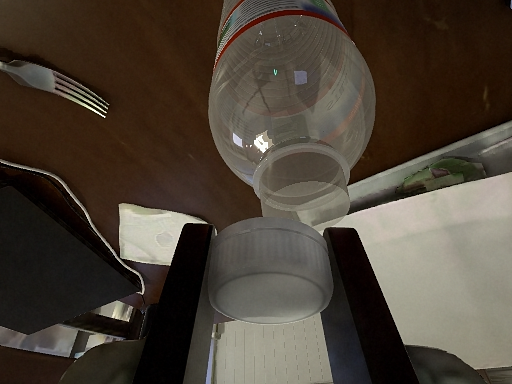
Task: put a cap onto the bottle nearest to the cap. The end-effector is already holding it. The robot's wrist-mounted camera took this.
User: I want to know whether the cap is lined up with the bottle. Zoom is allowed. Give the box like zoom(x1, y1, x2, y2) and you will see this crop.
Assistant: zoom(110, 70, 380, 340)
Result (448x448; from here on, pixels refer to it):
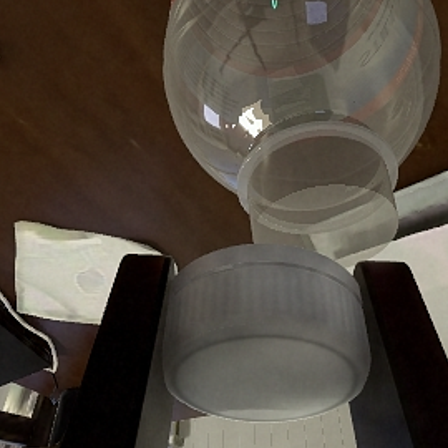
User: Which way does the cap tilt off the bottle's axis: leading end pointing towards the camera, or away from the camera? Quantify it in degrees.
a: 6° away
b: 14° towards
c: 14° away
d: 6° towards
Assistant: a
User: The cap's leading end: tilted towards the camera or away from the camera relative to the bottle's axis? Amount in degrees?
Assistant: away, 6°
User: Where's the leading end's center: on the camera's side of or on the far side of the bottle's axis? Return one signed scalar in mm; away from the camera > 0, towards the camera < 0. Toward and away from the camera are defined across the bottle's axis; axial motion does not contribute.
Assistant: -3
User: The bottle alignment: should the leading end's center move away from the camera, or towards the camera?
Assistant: away
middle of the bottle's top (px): (324, 233)
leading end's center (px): (262, 306)
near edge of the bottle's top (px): (323, 184)
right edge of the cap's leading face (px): (361, 299)
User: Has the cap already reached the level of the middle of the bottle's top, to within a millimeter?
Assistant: no
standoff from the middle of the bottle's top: 14 mm
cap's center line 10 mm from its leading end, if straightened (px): (266, 374)
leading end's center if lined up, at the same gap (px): (337, 308)
